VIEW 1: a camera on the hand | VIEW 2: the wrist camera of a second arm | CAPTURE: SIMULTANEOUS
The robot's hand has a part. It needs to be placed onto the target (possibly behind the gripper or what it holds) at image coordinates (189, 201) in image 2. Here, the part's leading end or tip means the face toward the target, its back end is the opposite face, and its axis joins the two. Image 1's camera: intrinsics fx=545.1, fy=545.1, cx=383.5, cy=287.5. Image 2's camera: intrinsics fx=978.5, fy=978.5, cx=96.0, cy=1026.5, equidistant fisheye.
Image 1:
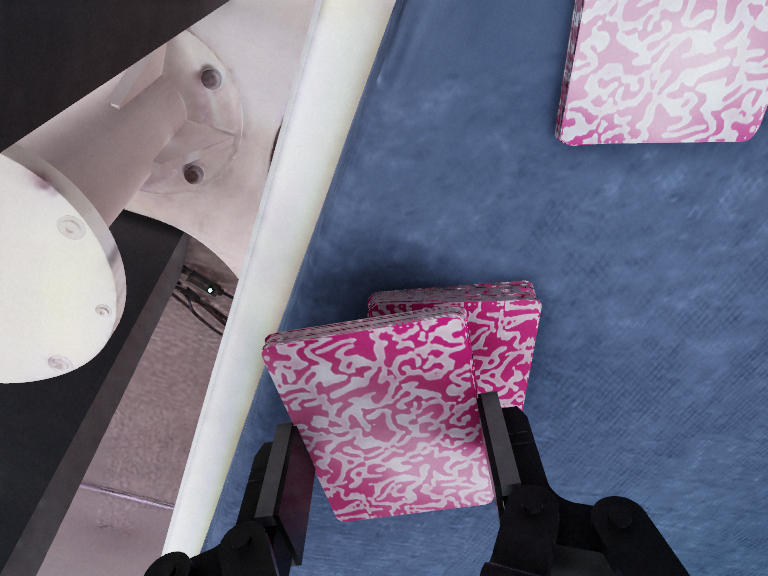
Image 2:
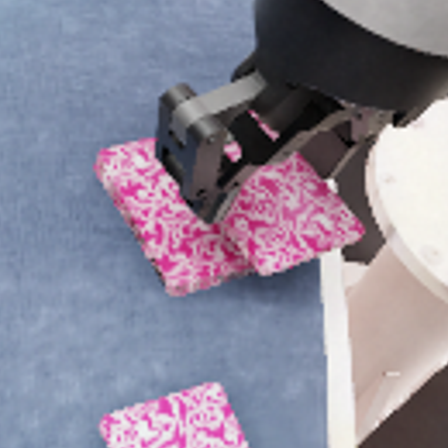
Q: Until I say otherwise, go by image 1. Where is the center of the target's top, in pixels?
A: [450, 397]

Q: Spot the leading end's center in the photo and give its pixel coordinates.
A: [391, 422]

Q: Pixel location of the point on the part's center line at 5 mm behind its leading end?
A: [391, 434]

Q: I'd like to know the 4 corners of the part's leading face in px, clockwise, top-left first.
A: [261, 334], [464, 301], [493, 492], [338, 510]

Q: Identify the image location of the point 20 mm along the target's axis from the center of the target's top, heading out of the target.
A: [459, 439]

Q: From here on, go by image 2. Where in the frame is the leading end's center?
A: [257, 188]

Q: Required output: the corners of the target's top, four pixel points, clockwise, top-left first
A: [95, 150], [207, 124], [285, 259], [169, 287]

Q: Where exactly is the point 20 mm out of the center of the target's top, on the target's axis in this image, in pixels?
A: [195, 179]

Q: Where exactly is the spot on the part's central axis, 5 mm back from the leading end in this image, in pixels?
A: [260, 182]

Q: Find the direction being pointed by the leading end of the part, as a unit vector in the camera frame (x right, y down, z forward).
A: [-0.10, -0.23, 0.97]

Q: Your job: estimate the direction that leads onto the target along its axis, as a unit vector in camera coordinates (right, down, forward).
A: [-0.06, -0.26, 0.96]

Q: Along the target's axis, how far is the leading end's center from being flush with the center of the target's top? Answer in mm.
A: 23.7 mm

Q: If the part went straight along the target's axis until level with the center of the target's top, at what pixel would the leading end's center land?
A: [247, 212]

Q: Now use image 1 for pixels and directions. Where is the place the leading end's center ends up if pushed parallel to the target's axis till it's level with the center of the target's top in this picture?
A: [387, 372]

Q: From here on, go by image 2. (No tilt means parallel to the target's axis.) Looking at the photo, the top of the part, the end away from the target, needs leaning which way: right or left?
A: left

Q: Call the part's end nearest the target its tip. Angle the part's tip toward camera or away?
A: away

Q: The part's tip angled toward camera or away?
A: toward

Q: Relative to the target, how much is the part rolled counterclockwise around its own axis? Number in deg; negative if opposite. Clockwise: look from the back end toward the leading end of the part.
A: 11

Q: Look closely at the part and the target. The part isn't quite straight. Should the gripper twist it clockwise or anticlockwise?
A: clockwise

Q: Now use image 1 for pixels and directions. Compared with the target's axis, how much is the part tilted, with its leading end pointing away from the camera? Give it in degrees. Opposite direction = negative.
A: 0
